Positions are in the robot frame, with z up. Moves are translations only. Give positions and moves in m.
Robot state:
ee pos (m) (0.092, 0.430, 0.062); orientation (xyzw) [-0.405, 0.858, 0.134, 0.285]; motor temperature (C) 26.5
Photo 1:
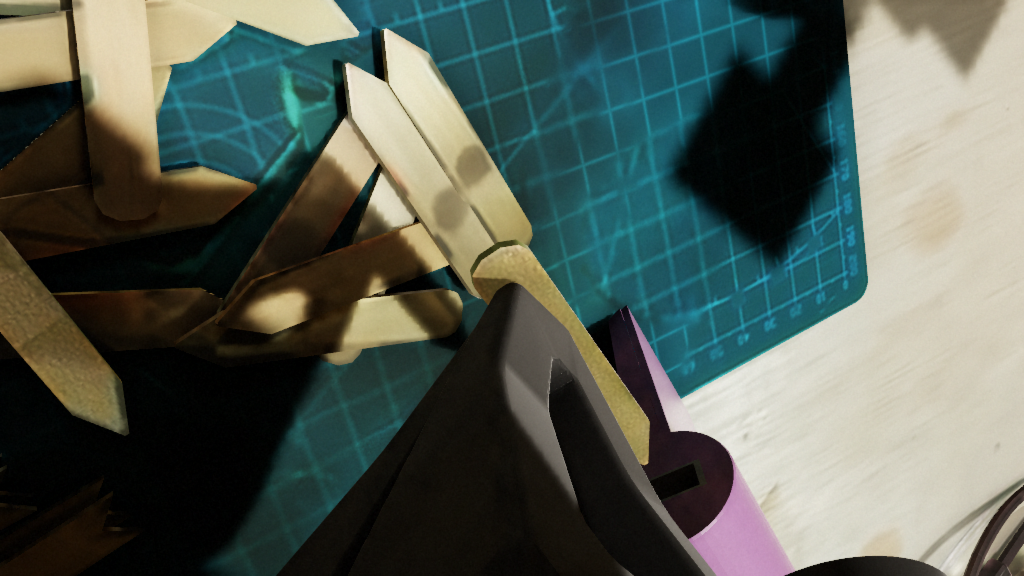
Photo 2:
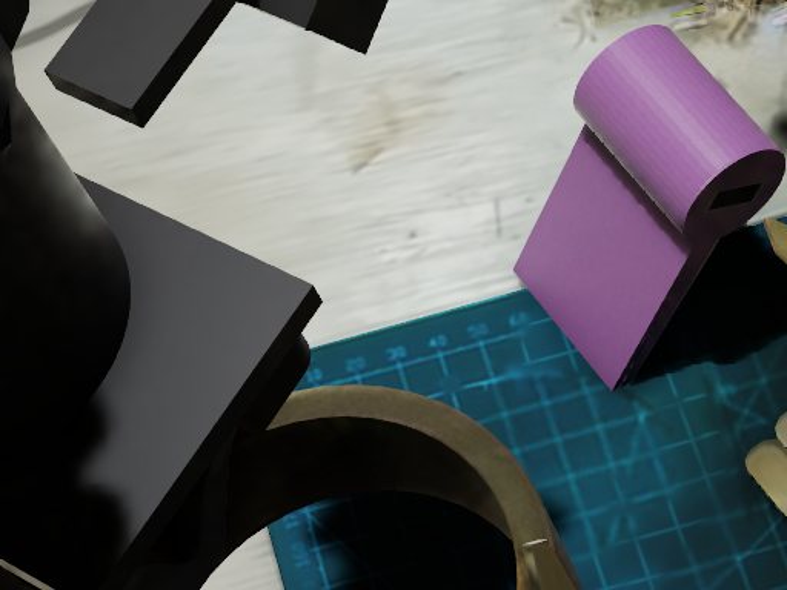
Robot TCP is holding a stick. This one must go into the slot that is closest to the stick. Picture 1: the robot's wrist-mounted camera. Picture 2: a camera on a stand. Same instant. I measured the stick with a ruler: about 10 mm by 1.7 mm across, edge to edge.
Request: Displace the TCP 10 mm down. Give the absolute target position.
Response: (0.092, 0.430, 0.052)
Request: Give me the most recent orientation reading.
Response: [-0.405, 0.858, 0.134, 0.285]
